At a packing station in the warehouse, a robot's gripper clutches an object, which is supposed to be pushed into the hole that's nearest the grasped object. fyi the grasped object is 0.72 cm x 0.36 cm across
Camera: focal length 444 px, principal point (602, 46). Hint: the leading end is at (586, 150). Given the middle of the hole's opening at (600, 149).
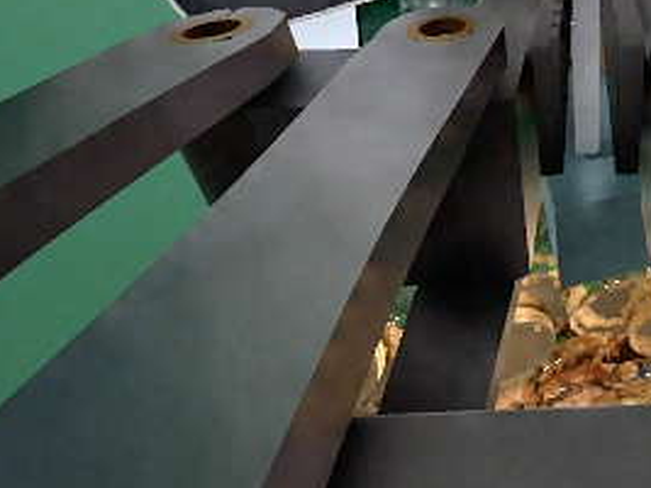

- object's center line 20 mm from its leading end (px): (586, 95)
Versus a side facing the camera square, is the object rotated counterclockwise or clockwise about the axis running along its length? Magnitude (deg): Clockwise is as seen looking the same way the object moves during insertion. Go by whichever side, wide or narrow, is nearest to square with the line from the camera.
Unclear from this view: probably between 25 degrees clockwise and 10 degrees counterclockwise. I'd look again from closer, or from another side.
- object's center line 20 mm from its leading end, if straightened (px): (586, 98)
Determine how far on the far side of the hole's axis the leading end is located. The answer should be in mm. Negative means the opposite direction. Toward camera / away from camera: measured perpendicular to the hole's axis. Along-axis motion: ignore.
-2
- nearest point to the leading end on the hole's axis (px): (600, 145)
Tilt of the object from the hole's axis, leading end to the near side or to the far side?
near side
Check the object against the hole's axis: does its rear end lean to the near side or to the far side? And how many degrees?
4 degrees to the far side
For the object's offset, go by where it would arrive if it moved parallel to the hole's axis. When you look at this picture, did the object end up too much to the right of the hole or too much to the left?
left
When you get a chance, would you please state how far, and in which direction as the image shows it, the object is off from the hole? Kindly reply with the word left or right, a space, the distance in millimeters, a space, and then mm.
left 4 mm
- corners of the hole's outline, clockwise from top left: (580, 144), (613, 138), (620, 154), (585, 161)
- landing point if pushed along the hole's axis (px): (587, 154)
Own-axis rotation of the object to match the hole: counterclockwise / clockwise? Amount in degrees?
Unclear from this view: somewhere between 18 degrees clockwise and 16 degrees counterclockwise. I'd look again from closer, or from another side.
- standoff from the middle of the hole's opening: 2 mm
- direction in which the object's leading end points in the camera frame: [-0.01, 0.89, 0.45]
